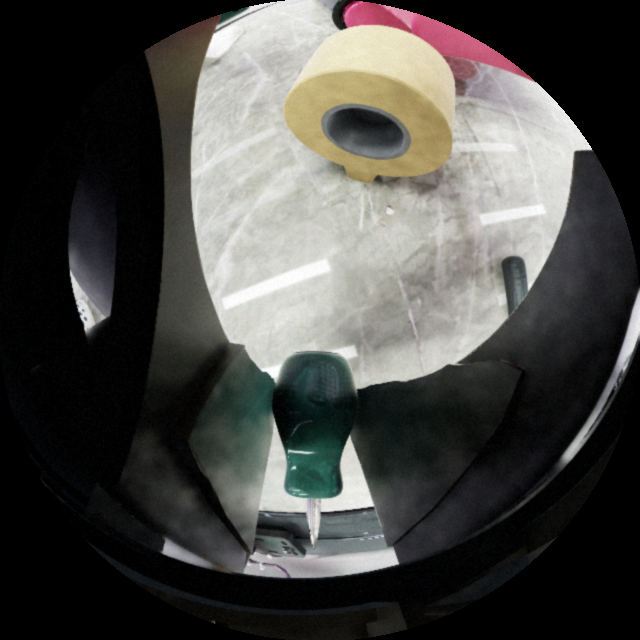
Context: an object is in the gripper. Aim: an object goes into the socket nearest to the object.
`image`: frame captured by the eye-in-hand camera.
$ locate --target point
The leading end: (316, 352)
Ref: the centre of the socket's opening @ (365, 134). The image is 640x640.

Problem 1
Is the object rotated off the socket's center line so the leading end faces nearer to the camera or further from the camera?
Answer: further

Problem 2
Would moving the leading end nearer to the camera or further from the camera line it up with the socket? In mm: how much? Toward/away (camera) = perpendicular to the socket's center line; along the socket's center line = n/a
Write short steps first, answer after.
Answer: Leading end at (316, 352), socket at (365, 134)
Gap along the axis ≈ 101.9 mm
Pushed straight in, it lands at (379, 138)
Its miss has a component of 0.4 px nearer to the camera
Scale that way ≈ 1.21 px/mm
Offset = 0.4 / 1.21 = 0.3 mm
Answer: further, 0.3 mm

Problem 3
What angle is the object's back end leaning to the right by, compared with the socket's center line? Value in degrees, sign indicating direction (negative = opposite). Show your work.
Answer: Leading end at (316, 352)
50 mm back along its center line: (314, 467)
If it were straight, that would be at (290, 438)
The difference has a component of 26.7 px to the right
At about 2.13 px/mm, that's 26.7 / 2.13 = 12.5 mm
Its back end leans asin(12.5 / 50) = 14° that way, so its leading end points to the left
Answer: 14
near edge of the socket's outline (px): (371, 110)
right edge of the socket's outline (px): (403, 147)
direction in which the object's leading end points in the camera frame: [0.02, -0.96, 0.29]
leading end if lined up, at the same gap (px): (301, 348)
